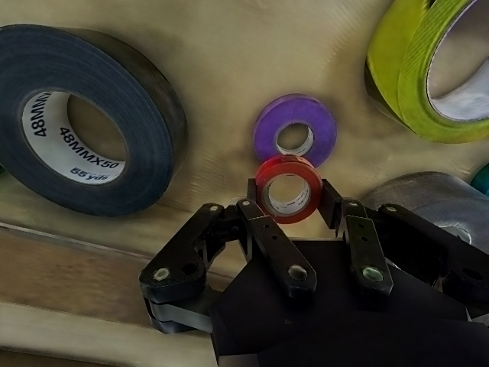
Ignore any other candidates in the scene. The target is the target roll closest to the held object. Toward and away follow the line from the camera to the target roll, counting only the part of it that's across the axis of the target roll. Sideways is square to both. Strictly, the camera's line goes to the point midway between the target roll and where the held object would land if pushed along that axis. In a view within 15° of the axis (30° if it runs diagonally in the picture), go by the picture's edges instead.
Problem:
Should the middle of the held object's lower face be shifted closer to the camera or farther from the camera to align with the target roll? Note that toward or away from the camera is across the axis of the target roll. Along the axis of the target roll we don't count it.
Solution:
closer
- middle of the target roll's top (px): (295, 141)
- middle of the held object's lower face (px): (285, 185)
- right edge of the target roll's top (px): (337, 126)
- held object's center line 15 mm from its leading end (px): (288, 194)
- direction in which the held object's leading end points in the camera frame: [0.02, -0.43, 0.90]
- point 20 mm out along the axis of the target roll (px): (299, 150)
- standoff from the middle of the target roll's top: 38.7 mm
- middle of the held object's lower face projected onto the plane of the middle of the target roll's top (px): (279, 162)
